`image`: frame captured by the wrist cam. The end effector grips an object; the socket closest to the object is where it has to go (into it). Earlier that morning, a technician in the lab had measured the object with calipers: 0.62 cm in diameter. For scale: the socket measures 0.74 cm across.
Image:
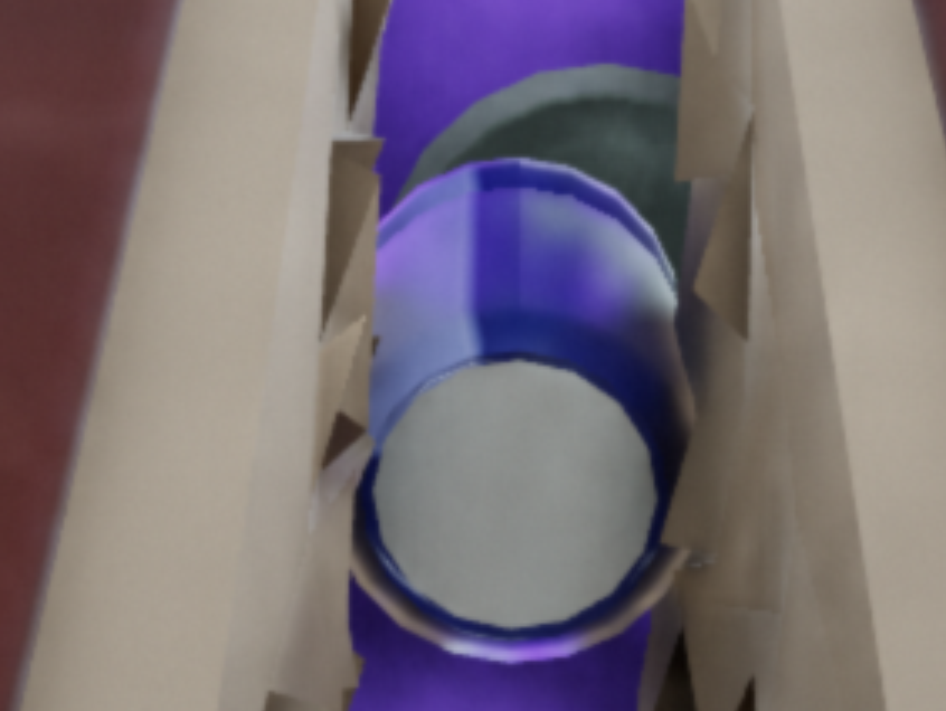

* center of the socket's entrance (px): (600, 279)
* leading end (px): (513, 310)
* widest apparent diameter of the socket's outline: 384 px
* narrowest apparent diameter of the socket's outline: 366 px
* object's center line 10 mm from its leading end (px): (514, 478)
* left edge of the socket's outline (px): (408, 298)
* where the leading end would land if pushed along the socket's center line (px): (512, 292)
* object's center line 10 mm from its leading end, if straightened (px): (522, 472)

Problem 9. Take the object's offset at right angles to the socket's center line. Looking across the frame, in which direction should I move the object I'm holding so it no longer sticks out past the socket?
To the right.

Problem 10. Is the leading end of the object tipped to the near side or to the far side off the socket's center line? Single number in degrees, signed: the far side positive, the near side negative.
-1
